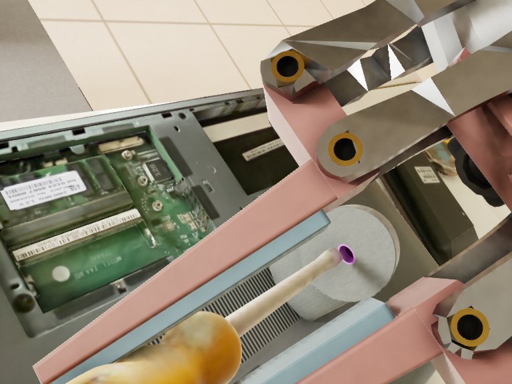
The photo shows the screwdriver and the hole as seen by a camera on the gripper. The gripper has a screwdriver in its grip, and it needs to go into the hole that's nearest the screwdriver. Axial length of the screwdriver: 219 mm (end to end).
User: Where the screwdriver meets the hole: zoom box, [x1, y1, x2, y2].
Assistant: [270, 200, 370, 300]
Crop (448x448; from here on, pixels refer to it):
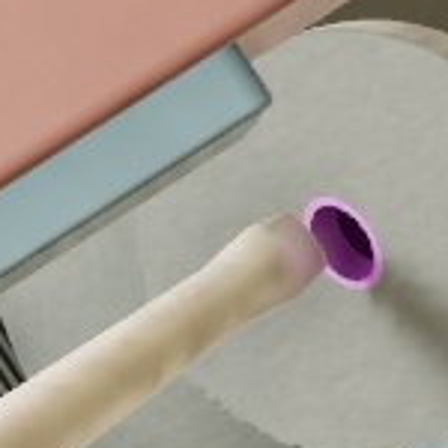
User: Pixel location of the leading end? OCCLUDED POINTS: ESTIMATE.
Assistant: [306, 238]
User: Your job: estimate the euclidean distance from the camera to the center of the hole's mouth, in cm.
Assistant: 24.3 cm
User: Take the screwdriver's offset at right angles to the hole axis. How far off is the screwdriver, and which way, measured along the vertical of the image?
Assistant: 0.9 mm toward the top
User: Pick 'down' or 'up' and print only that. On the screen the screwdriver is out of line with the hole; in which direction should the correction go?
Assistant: down
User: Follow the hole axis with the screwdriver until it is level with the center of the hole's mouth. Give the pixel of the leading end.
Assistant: [313, 234]
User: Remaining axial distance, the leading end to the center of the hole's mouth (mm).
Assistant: Unclear from nearly end-on: roughly 0 to 8 mm. A side view would help.
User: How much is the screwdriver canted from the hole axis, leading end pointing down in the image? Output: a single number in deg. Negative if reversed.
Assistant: -3
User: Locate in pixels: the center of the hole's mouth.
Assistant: [342, 243]
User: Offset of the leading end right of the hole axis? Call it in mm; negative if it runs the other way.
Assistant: -3.3
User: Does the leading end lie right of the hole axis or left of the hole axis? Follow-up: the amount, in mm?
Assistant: left, 3.3 mm
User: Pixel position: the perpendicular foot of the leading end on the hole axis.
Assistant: [336, 248]
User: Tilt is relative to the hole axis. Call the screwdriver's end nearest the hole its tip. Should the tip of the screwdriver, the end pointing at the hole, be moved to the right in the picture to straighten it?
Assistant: No
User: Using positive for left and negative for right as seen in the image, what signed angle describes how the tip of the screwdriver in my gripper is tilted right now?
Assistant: -3°
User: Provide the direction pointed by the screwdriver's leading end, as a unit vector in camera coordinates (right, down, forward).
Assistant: [0.40, -0.06, 0.91]
